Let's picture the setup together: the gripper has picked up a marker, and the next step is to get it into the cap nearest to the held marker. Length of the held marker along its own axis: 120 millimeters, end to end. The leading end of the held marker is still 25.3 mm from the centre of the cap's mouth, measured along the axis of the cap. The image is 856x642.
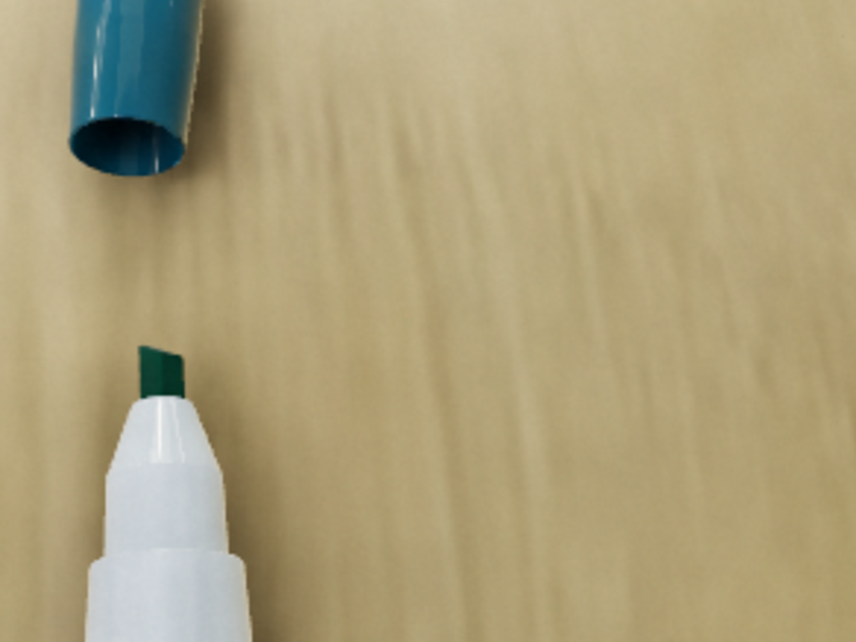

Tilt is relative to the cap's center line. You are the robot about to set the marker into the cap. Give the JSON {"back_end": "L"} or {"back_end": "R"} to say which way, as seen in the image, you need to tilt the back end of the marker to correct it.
{"back_end": "L"}

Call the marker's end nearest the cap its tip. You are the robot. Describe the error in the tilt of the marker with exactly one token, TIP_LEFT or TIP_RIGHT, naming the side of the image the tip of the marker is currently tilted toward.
TIP_LEFT

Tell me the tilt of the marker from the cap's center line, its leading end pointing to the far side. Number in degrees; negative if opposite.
0

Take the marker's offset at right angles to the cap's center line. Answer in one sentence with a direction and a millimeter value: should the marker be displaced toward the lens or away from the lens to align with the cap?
It should be displaced 2 mm away from the lens.

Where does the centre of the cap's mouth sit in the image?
(126, 147)

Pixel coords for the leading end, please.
(156, 342)

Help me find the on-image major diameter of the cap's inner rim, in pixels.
109

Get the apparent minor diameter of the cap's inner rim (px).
57

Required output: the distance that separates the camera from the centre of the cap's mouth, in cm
14.5 cm

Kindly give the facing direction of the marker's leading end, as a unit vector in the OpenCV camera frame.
[-0.02, -0.93, 0.37]

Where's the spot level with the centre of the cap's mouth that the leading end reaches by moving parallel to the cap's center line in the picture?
(170, 141)
